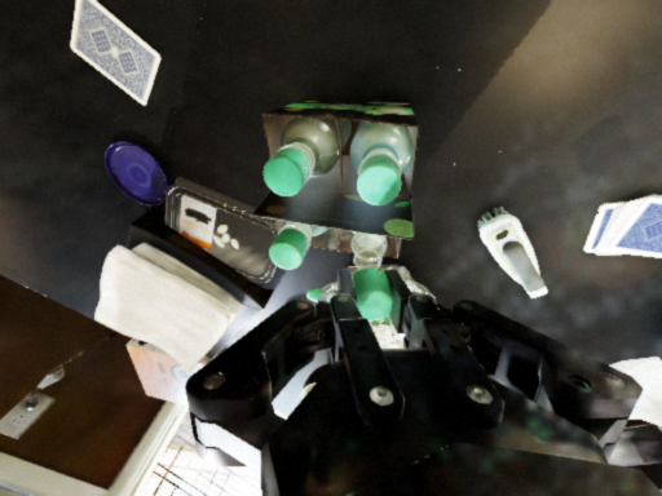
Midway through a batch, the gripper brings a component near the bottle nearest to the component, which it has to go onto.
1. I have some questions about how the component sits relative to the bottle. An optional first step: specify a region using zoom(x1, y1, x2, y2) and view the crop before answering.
zoom(280, 210, 410, 340)
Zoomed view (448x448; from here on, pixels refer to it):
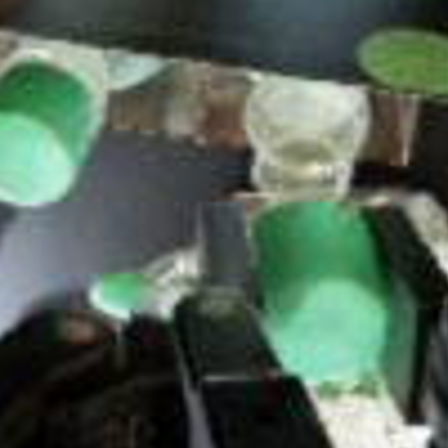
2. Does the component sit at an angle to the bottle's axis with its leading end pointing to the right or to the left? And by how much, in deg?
left, 10°
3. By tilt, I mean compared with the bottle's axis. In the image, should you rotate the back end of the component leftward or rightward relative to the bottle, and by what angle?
Leftward, 10°
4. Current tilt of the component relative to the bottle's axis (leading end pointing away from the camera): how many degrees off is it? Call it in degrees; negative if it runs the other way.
3
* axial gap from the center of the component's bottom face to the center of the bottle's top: 22.4 mm
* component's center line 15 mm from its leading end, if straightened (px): [299, 313]
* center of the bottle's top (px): [301, 173]
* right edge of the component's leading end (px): [372, 253]
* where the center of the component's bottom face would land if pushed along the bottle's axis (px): [310, 179]
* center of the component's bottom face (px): [304, 253]
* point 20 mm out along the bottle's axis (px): [295, 239]
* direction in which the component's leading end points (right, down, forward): [0.00, -0.52, 0.85]
